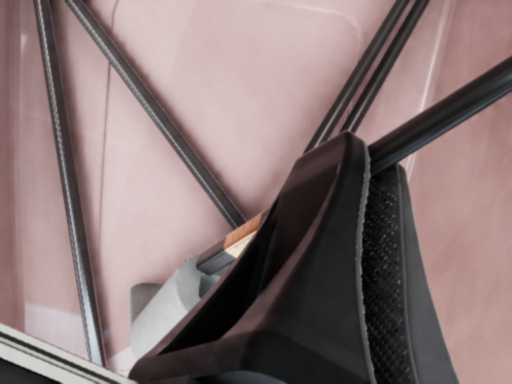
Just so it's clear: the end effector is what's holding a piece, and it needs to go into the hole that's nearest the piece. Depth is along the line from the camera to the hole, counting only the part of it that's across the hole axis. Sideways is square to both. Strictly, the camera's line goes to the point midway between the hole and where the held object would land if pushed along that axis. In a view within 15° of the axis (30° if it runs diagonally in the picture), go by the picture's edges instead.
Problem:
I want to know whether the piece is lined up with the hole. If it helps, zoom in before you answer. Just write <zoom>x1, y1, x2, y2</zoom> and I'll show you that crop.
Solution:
<zoom>130, 200, 280, 350</zoom>
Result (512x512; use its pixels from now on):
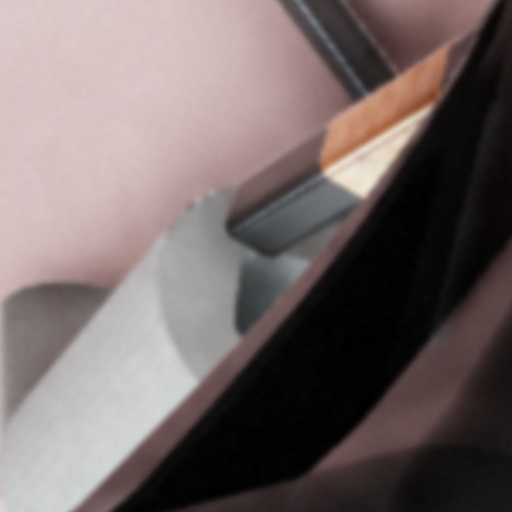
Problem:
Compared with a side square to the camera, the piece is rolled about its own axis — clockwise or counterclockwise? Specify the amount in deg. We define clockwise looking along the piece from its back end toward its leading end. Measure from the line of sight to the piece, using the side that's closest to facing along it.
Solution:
Counterclockwise, 35°
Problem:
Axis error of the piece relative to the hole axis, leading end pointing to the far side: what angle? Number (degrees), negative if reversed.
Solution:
2
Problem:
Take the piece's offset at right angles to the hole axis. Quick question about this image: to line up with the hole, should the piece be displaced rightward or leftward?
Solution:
It should be displaced rightward.
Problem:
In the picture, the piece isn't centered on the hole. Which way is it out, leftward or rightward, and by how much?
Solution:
Leftward, 8.3 mm
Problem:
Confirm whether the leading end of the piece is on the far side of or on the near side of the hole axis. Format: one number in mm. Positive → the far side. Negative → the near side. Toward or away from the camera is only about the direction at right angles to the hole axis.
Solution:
4.3
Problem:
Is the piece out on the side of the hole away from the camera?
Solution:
Yes
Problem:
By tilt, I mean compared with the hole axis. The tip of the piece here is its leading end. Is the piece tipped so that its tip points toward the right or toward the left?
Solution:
Its tip points toward the left.
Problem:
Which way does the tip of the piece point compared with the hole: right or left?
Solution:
Left
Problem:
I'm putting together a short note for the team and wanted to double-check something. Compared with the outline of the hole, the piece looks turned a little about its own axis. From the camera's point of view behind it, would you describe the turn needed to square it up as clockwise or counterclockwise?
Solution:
Counterclockwise
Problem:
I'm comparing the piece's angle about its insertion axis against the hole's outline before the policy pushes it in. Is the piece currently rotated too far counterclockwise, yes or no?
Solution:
No.
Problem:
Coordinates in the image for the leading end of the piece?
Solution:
[255, 221]
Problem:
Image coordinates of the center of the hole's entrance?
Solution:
[289, 305]
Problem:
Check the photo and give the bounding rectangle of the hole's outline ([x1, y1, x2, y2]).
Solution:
[231, 240, 343, 371]
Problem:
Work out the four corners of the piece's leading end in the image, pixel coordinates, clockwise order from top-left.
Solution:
[236, 177], [291, 208], [275, 265], [218, 234]
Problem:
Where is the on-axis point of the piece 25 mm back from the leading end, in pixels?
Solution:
[395, 133]
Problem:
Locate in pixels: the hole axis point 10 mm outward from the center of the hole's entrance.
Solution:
[333, 260]
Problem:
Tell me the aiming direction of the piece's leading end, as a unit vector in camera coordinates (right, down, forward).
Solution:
[-0.59, 0.42, 0.69]
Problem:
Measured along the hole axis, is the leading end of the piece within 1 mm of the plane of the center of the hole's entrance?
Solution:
Yes
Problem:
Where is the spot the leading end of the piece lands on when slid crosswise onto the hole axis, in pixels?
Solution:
[292, 302]
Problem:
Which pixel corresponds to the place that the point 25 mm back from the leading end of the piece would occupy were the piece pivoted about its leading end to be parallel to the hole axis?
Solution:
[368, 95]
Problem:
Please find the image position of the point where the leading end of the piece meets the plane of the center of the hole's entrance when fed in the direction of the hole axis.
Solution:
[252, 224]
